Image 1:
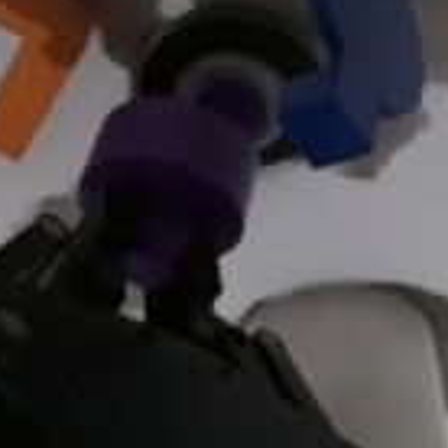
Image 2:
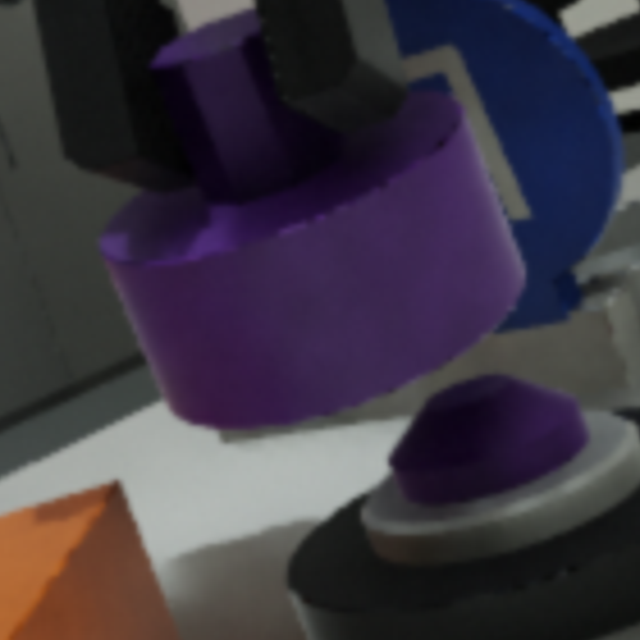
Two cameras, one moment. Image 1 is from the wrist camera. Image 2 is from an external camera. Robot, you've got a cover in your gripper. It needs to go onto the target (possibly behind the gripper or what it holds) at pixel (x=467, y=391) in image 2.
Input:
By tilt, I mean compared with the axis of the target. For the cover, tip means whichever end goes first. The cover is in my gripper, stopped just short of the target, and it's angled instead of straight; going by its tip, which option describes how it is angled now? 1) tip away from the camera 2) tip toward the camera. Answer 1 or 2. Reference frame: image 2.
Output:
1
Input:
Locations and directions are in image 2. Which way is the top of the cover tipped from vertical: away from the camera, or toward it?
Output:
toward
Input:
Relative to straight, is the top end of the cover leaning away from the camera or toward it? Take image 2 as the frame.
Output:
It leans 9 degrees toward the camera.
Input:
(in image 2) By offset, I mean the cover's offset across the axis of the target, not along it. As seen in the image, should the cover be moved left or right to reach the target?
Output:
Right
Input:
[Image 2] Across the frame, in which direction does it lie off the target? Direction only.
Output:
left
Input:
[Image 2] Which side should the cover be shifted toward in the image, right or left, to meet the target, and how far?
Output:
Right, 9.7 mm
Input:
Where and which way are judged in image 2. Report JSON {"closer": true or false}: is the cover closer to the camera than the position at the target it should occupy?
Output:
{"closer": true}
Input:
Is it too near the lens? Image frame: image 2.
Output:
Yes
